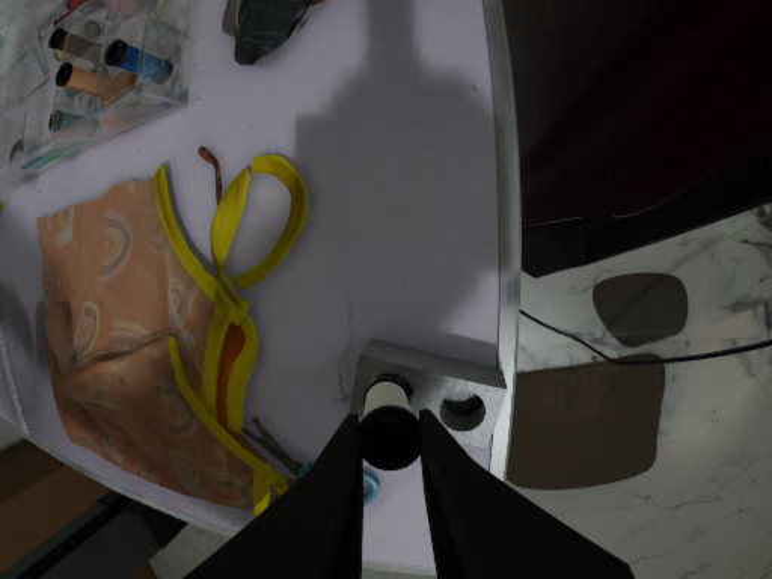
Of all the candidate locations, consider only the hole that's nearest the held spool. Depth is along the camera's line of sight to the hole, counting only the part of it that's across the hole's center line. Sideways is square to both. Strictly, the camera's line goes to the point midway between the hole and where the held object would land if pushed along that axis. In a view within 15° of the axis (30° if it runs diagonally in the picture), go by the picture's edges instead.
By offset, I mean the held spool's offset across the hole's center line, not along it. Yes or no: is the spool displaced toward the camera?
Yes
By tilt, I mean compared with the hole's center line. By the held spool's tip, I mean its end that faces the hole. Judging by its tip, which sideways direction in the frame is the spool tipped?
Left
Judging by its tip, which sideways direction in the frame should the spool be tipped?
Right
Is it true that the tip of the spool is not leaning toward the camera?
Yes
